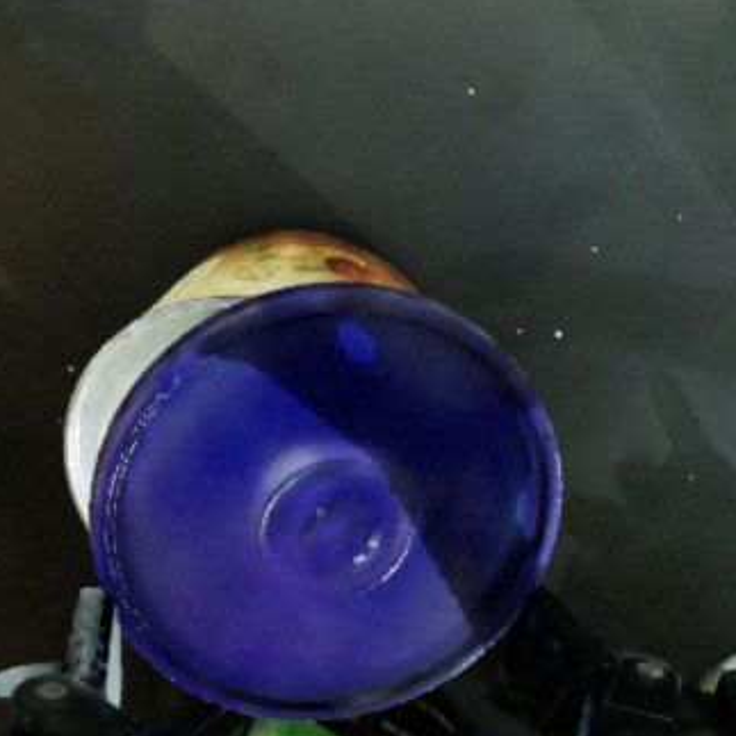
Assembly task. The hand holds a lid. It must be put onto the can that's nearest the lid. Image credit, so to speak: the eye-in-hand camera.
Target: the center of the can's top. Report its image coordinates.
[244, 489]
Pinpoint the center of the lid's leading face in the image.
[330, 519]
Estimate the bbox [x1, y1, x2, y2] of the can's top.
[62, 299, 445, 641]
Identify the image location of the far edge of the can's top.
[196, 625]
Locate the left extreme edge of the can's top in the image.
[63, 419]
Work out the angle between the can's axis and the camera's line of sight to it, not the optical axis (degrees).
35
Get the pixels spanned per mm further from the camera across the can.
3.8
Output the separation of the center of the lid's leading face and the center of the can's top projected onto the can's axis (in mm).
19
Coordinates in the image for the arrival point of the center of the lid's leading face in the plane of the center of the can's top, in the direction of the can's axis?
[345, 468]
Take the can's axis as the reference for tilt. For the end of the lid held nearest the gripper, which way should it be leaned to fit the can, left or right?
left
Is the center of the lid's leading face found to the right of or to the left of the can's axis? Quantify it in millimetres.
18 mm right
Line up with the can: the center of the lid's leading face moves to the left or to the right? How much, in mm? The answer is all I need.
18 mm left
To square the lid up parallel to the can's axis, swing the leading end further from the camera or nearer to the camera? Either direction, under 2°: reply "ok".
nearer
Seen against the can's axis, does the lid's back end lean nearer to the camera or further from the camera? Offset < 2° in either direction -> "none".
nearer
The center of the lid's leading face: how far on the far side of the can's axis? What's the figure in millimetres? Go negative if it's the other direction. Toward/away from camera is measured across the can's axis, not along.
-14
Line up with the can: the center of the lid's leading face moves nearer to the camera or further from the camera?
further
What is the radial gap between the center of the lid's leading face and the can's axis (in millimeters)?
23
